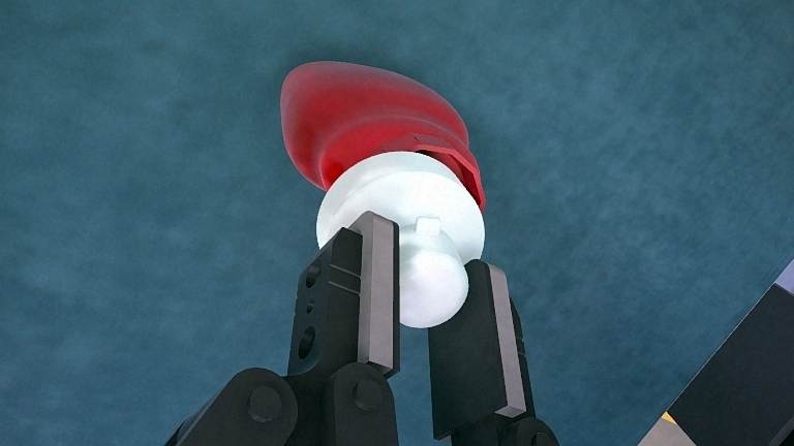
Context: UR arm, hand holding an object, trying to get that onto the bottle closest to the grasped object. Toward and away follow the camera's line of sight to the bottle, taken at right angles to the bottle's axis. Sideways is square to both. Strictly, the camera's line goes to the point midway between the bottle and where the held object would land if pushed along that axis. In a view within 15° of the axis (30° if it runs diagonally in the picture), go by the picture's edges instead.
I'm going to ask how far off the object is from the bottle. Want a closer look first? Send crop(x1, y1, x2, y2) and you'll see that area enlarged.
crop(200, 80, 520, 400)
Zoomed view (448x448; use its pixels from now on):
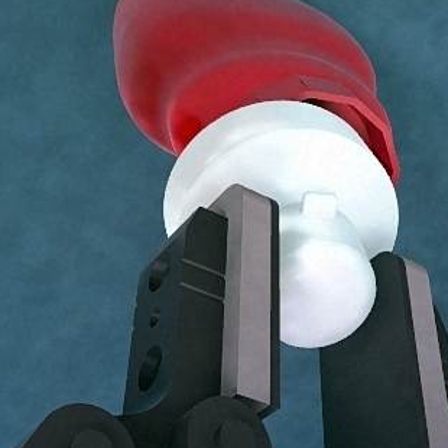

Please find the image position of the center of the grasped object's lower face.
x=271, y=200

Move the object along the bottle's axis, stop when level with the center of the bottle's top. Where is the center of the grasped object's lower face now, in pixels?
x=267, y=193

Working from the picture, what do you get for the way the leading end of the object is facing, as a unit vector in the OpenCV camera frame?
[-0.23, -0.46, 0.86]

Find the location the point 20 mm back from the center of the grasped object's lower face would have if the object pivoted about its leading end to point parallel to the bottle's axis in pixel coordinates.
x=292, y=243

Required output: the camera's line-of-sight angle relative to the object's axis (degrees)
31

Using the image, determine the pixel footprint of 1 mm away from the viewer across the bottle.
4.6

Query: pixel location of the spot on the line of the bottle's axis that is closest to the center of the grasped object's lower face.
x=316, y=187

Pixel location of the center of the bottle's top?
x=311, y=180

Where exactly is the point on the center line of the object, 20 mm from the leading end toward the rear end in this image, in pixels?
x=297, y=253

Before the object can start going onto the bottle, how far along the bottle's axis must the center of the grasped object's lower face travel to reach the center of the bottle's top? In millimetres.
4.1 mm

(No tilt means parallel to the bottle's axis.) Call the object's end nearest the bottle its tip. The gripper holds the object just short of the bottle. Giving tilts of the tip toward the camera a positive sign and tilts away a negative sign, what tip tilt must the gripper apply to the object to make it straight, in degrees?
-7°
